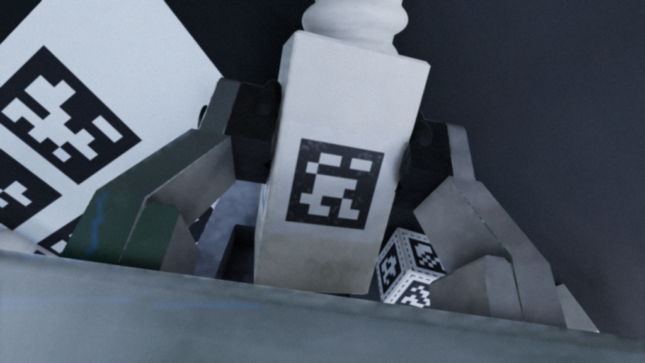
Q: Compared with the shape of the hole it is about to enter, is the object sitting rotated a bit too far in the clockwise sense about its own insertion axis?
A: No

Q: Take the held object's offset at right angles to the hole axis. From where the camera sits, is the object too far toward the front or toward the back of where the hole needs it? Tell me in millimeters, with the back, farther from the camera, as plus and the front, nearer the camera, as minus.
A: -2 mm

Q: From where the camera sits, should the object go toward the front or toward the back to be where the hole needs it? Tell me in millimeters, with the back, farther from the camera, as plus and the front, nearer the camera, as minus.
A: +2 mm

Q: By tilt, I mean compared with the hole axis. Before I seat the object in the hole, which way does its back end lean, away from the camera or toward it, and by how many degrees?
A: Away from the camera, by 18 degrees.

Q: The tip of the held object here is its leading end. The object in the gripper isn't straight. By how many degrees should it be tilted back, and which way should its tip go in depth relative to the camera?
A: 18°, tip away from the camera

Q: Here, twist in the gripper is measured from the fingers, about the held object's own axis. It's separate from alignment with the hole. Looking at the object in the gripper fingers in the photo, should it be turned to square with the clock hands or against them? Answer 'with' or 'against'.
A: with

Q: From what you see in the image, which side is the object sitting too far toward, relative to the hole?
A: The right
